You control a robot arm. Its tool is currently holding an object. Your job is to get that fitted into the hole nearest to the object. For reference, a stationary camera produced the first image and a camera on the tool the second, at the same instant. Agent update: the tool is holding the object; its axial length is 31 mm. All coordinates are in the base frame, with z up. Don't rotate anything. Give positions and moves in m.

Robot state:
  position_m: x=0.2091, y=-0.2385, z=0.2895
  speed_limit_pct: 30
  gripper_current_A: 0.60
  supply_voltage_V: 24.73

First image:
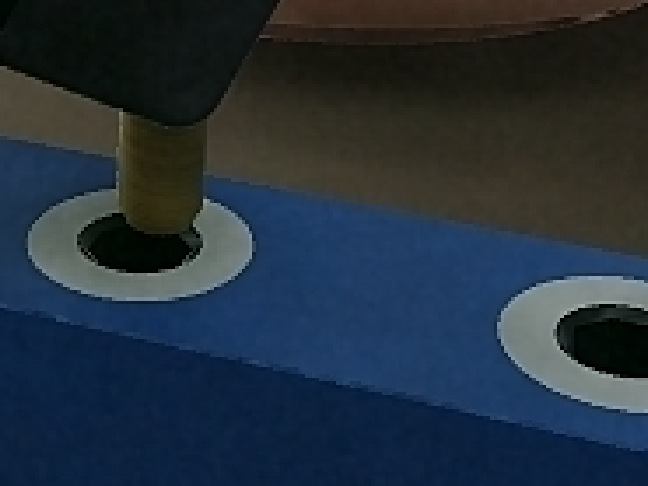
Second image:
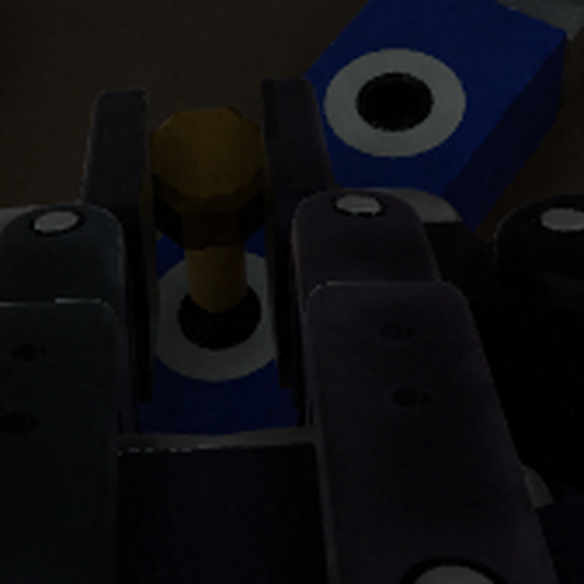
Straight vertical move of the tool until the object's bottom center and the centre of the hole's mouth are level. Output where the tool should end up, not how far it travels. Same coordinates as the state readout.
x=0.2091, y=-0.2385, z=0.2875
